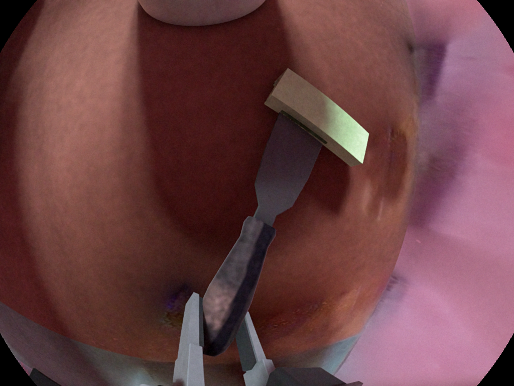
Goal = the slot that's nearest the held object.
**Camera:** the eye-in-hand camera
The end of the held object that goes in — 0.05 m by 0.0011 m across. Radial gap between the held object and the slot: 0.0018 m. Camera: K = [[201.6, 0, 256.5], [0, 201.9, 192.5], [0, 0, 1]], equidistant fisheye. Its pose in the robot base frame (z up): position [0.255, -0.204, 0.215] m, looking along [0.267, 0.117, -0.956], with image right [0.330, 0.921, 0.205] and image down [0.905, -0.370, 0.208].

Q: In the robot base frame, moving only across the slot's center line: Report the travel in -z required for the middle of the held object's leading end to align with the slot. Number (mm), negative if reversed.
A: 2
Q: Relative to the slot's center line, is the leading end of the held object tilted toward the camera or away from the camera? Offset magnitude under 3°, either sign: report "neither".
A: Away
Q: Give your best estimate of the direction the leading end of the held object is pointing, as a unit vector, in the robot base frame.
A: [-0.55, 0.72, -0.41]
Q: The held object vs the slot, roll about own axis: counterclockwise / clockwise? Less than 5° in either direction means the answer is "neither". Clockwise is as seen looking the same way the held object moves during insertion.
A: neither
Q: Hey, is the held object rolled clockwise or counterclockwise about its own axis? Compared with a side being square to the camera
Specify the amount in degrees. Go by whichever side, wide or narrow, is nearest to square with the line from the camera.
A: Clockwise, 21.5°
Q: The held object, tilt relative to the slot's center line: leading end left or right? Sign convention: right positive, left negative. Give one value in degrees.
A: -1.2
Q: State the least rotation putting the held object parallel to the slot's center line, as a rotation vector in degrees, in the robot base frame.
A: [4, 4, 1]
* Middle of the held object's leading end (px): (301, 128)
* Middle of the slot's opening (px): (304, 127)
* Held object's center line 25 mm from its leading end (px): (293, 149)
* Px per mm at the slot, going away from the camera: 0.6
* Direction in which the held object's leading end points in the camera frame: [0.40, -0.86, 0.33]
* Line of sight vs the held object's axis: 48.7°
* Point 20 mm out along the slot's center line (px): (297, 144)
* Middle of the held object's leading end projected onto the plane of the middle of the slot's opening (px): (303, 124)
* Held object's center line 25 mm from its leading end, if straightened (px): (292, 150)
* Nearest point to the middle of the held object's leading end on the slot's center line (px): (303, 131)
